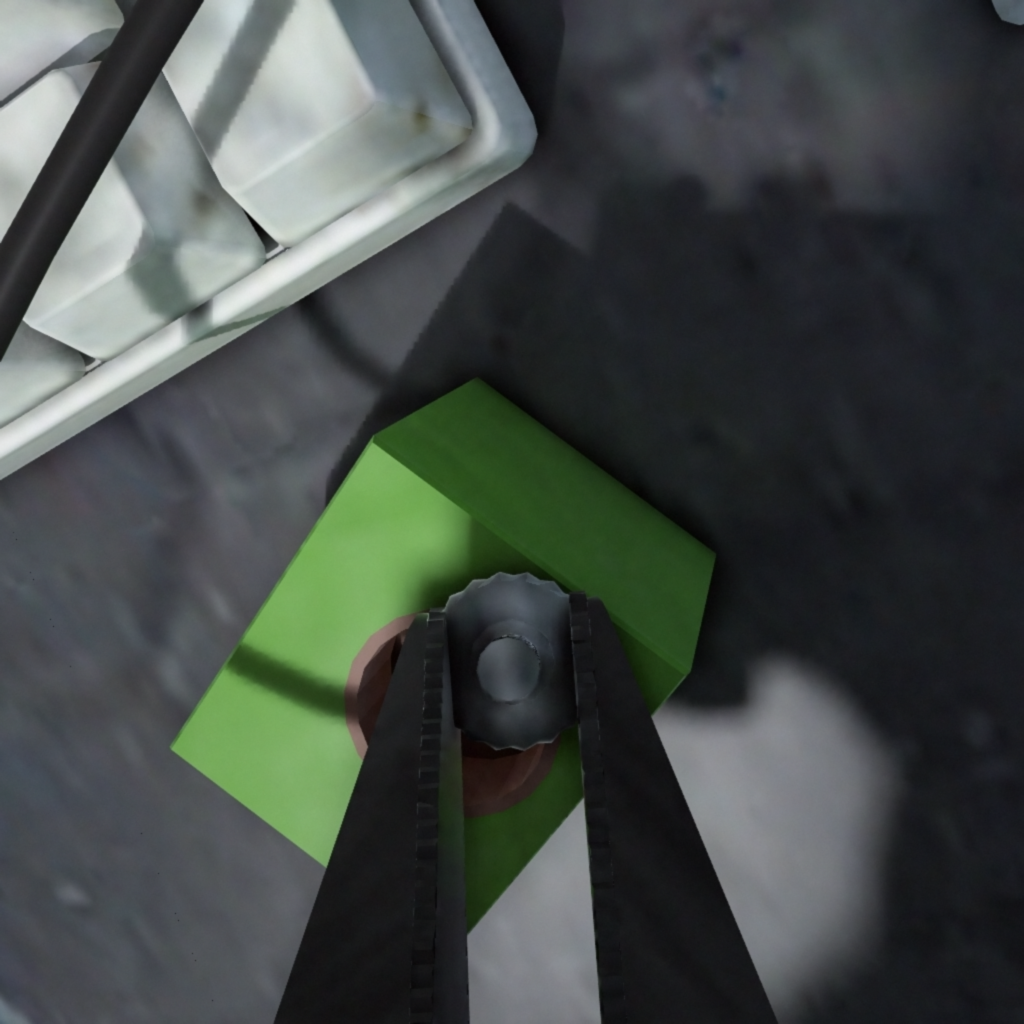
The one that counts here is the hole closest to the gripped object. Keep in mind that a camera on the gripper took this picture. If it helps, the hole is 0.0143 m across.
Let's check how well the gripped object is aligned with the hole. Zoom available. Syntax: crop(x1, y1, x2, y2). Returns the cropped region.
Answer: crop(180, 310, 810, 940)
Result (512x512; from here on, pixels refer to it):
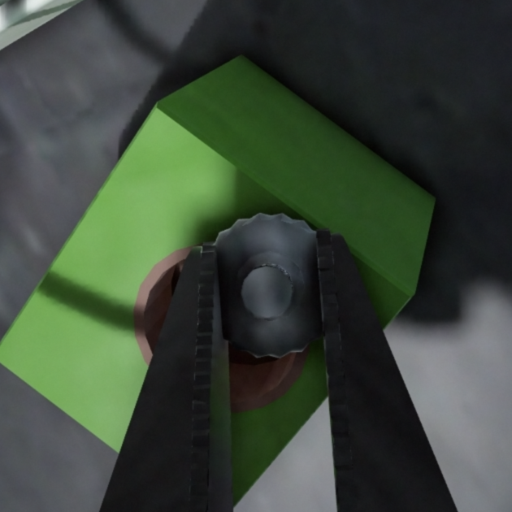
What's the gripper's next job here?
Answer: Swing the gripped object's tail end 11 degrees left and 19 degrees down in the image, pivoting on its leading end. Move the gripped object 6.0 mm left and 7.3 mm down in the image. Then guide it straight in.
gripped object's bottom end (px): (271, 281)
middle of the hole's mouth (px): (219, 329)
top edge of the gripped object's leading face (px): (272, 213)
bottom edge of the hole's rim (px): (220, 402)
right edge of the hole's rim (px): (298, 337)
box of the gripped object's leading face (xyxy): [204, 213, 339, 349]
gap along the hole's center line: 5.3 mm
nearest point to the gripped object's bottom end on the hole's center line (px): (202, 356)
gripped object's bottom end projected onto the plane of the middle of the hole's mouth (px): (285, 258)
